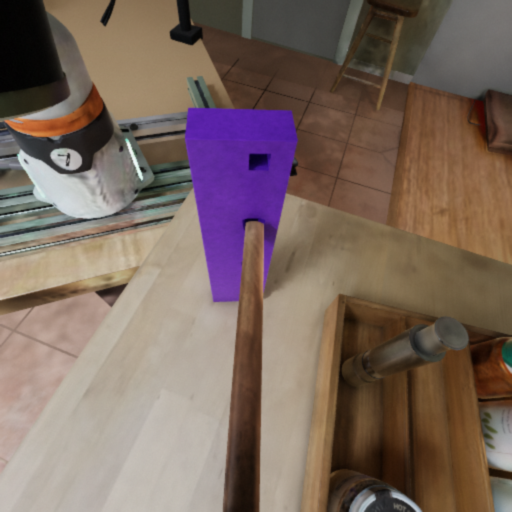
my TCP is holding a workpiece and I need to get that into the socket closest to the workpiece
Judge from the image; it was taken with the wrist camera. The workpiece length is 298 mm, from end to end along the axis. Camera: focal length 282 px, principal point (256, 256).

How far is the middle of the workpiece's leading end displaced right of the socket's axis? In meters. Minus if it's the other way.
0.001
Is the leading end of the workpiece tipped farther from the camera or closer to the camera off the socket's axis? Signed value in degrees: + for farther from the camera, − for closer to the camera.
0
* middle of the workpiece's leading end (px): (254, 226)
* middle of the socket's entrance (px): (253, 225)
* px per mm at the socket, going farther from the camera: 0.8
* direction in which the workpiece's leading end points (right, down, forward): [0.04, -0.86, 0.51]
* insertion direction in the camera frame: [-0.06, -0.86, 0.51]
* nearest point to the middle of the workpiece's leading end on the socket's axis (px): (253, 228)
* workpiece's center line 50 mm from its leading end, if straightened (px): (258, 289)
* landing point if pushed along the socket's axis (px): (254, 222)
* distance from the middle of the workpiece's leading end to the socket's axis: 0.003 m
